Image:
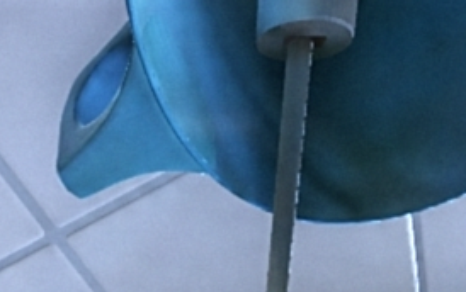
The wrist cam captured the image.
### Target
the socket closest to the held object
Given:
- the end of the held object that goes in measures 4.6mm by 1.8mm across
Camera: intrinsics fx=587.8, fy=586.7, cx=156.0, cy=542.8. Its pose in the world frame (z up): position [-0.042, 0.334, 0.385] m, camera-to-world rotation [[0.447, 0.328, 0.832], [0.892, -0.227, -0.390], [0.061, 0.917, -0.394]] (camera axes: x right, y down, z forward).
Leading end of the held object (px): [300, 40]
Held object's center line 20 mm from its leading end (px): [289, 160]
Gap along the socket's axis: 1.2 mm
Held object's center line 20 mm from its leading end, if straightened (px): [290, 161]
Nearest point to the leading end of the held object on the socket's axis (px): [303, 49]
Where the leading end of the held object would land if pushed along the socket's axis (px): [301, 32]
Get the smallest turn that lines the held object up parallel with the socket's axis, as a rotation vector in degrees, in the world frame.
[0, 1, 0]
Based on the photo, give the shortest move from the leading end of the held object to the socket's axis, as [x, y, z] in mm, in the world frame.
[3.2, 0.2, -2.6]
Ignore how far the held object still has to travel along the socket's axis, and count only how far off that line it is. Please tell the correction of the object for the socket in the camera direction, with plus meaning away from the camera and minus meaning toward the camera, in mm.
+4.1 mm
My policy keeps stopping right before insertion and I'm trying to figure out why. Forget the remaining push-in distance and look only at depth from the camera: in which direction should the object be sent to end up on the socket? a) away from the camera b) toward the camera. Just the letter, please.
a
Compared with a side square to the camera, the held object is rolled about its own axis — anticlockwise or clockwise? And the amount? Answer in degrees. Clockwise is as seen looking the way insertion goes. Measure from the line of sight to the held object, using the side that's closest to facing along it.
Can't tell exactly from this view: somewhere between 15 degrees clockwise and 18 degrees anticlockwise. A closer look or another angle would help.
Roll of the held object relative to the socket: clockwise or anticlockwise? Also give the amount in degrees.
Unclear from this view: somewhere between 5 degrees clockwise and 27 degrees anticlockwise. I'd look again from closer, or from another side.
